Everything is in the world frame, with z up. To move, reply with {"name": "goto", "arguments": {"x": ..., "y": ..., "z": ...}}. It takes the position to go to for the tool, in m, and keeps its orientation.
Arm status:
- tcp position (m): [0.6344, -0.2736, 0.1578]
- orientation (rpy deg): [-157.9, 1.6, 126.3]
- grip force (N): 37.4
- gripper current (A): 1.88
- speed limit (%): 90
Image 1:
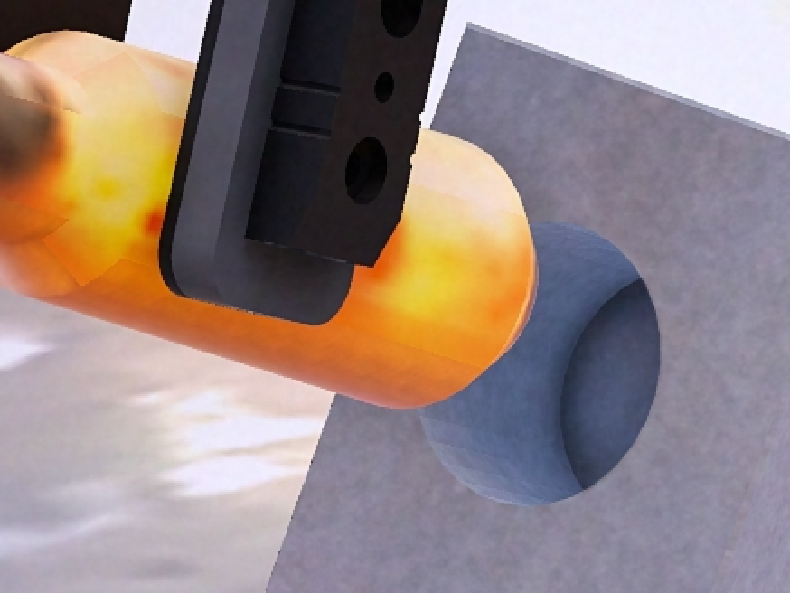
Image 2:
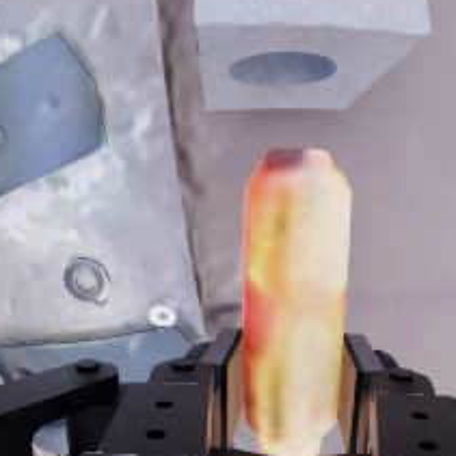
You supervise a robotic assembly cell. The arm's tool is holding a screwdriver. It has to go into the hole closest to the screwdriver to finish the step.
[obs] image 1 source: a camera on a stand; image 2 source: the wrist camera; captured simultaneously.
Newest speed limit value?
90%
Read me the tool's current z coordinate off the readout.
0.1578 m
